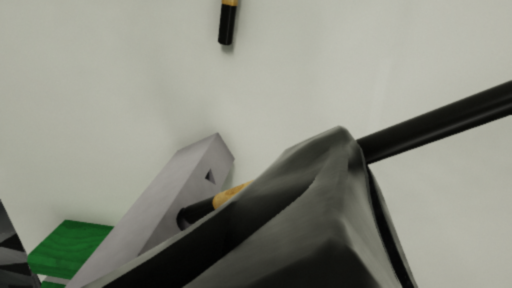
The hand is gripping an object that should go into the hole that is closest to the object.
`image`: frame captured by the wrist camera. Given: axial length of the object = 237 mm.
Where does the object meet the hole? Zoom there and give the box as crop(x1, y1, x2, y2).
crop(150, 160, 250, 260)
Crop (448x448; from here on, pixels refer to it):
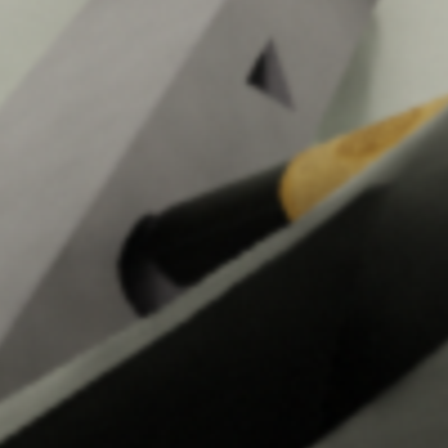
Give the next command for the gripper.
Tilt the object's rear end 10 degrees farther from the camera, pivoting on its leading end. Shift the object 1.9 mm down in the image. Then slide it straight in.
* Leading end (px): (174, 248)
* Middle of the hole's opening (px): (162, 276)
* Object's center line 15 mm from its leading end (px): (294, 204)
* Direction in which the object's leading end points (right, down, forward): [-0.77, 0.36, 0.53]
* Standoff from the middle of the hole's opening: 1.7 mm
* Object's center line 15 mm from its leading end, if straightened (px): (313, 200)
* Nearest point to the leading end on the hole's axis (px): (176, 271)
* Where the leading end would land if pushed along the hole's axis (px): (160, 253)
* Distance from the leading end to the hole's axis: 2.0 mm
